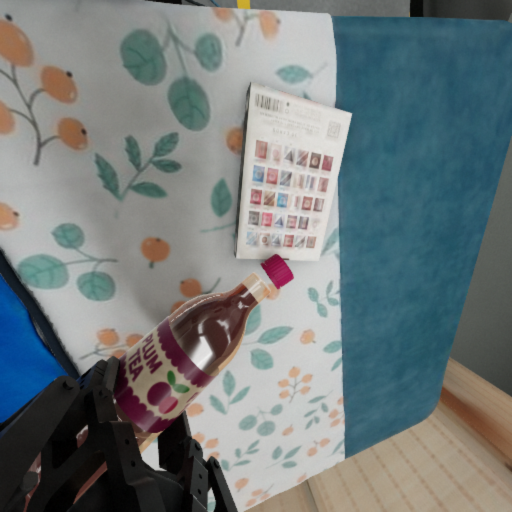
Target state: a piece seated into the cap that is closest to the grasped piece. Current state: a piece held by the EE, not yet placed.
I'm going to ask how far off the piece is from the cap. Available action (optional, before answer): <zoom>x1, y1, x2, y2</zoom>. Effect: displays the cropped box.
<zoom>180, 220, 310, 350</zoom>
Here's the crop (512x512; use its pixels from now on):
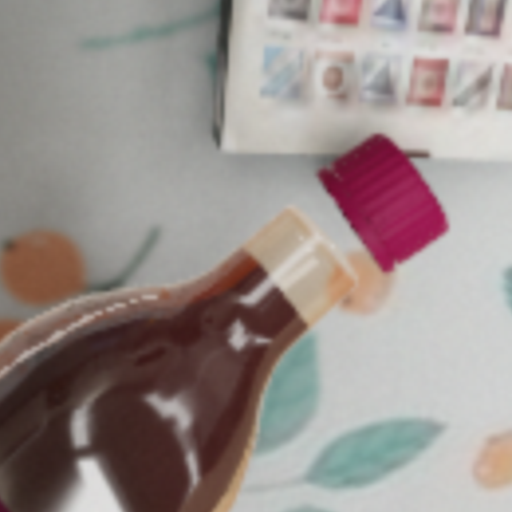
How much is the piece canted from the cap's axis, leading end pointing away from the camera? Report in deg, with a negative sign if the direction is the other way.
13
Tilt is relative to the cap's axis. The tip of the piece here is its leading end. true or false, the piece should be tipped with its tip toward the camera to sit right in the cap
true
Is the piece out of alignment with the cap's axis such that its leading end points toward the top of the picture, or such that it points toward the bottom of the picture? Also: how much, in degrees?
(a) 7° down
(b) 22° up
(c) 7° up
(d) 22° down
c
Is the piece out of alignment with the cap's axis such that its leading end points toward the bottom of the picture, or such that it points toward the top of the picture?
up
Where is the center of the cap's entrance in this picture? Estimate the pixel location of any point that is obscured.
(350, 223)
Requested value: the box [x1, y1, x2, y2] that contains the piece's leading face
[287, 204, 359, 283]
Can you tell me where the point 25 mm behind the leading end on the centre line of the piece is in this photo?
(245, 316)
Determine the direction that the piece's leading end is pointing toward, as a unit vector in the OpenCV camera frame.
[0.73, -0.63, 0.25]
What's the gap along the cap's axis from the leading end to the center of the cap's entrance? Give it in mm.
8.6 mm
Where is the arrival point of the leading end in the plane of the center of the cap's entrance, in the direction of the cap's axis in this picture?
(351, 223)
